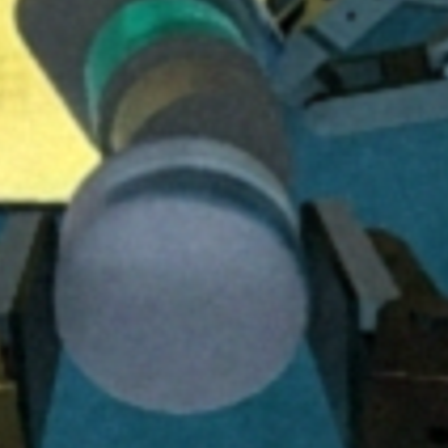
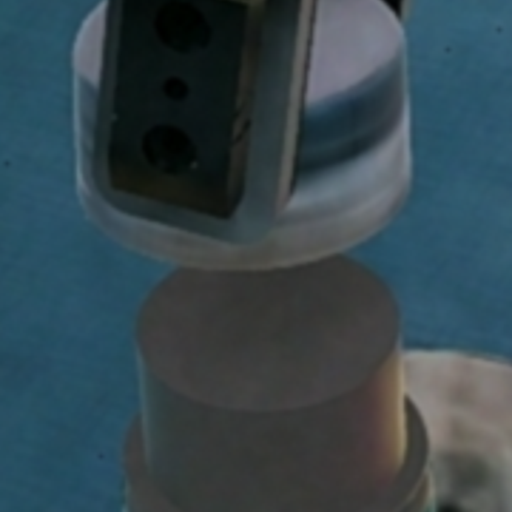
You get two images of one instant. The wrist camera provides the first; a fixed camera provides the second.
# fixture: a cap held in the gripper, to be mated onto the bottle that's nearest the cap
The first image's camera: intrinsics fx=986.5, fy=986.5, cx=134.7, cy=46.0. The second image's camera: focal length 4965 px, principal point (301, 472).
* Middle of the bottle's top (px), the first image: (208, 174)
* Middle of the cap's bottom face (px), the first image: (178, 240)
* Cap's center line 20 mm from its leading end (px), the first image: (182, 310)
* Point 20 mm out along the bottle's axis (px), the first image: (228, 228)
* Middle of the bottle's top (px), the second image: (267, 324)
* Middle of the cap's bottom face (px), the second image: (244, 184)
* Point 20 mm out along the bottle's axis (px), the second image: (259, 189)
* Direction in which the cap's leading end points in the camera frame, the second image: [0.02, 0.83, 0.56]
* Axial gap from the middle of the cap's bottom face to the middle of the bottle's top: 14.3 mm
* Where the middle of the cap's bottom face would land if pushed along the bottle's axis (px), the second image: (250, 279)
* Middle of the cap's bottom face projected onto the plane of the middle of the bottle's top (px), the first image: (168, 201)
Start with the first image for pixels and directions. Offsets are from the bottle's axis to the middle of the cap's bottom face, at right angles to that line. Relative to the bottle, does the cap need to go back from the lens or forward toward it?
Forward toward the lens, 2.8 mm.
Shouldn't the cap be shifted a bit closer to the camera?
Yes
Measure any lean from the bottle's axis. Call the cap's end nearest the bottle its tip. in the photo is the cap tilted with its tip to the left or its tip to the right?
right
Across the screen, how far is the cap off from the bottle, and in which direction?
8.4 mm to the left
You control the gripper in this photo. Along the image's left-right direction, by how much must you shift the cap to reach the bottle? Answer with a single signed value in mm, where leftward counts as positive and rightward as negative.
-8.4 mm
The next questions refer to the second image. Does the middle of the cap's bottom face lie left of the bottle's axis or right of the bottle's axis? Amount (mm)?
Left, 1.7 mm
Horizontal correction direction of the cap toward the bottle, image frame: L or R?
R
